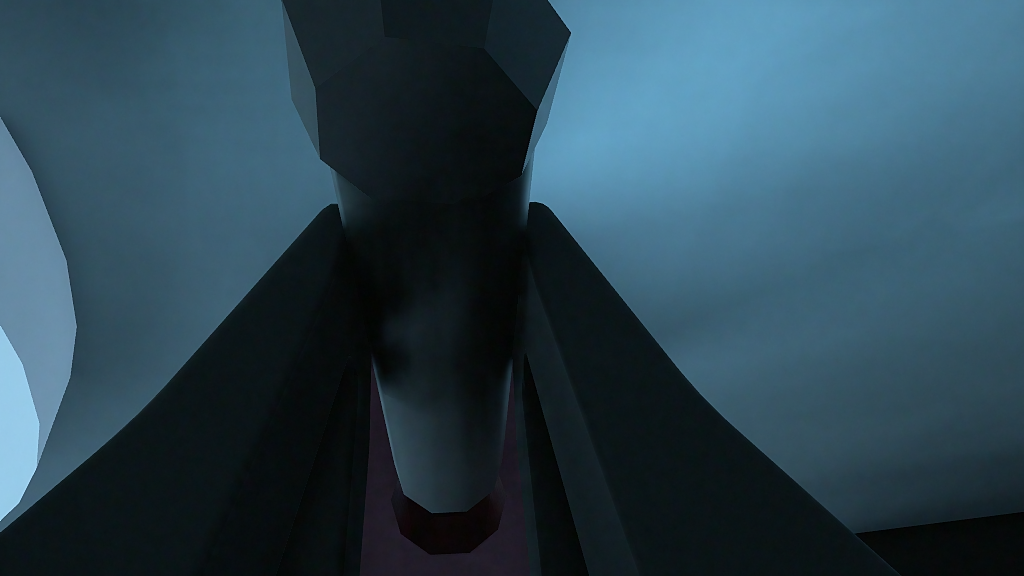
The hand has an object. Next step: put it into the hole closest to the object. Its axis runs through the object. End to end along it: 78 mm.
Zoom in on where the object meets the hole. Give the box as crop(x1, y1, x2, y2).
crop(170, 110, 620, 560)
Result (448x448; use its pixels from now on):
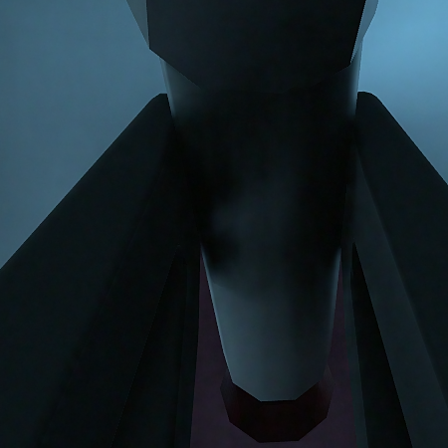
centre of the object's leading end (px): (277, 349)
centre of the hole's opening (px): (278, 385)
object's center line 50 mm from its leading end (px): (270, 129)
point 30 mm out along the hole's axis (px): (278, 311)
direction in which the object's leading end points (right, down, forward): [-0.06, 0.60, 0.80]
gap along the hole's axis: 24 mm
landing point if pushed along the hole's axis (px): (277, 404)
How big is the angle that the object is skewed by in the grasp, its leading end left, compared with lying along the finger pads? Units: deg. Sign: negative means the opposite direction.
1
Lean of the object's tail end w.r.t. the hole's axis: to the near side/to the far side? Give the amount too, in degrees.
0°
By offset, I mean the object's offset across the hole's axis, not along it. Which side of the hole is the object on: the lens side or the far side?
the lens side
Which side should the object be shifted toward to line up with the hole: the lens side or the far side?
the far side
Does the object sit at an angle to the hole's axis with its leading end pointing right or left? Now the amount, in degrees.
right, 1°
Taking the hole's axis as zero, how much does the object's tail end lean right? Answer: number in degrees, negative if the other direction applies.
-1
